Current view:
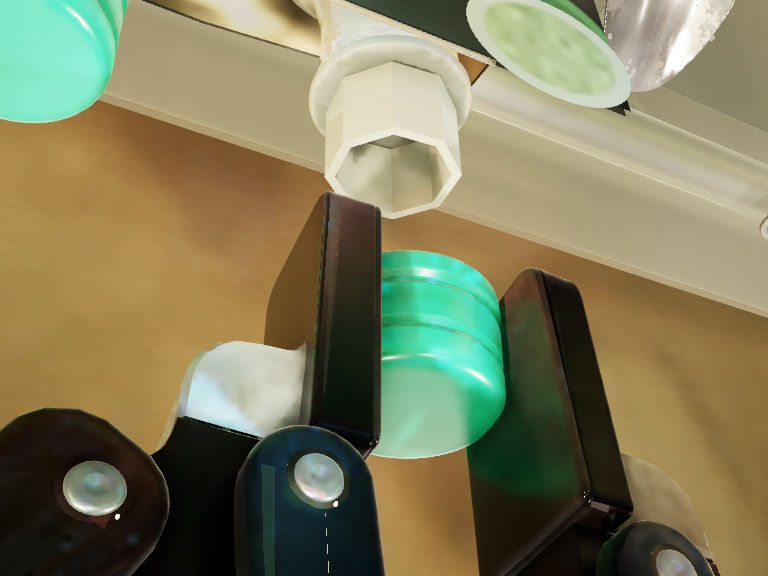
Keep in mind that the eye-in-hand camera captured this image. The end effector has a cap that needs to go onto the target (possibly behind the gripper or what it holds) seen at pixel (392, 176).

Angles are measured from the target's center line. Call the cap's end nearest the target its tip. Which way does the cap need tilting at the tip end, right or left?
Left
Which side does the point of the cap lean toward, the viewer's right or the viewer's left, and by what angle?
The viewer's right, 3°
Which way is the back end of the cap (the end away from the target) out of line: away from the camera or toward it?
Toward it
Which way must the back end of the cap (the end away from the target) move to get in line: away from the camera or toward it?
Away from the camera
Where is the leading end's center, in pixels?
[406, 308]
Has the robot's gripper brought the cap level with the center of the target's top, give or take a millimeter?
no
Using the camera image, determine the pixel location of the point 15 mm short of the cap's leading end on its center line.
[405, 399]
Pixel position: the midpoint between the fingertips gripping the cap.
[425, 285]
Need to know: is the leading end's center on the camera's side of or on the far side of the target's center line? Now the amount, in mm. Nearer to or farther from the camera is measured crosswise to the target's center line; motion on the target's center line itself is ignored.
far side, 3 mm
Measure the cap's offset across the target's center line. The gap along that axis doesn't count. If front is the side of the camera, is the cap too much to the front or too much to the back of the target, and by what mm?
Too much to the back, 3 mm.
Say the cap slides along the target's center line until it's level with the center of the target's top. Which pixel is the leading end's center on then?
[401, 187]
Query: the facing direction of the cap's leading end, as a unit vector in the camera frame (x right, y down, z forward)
[0.03, -0.76, 0.65]
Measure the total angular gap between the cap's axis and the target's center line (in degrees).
6°
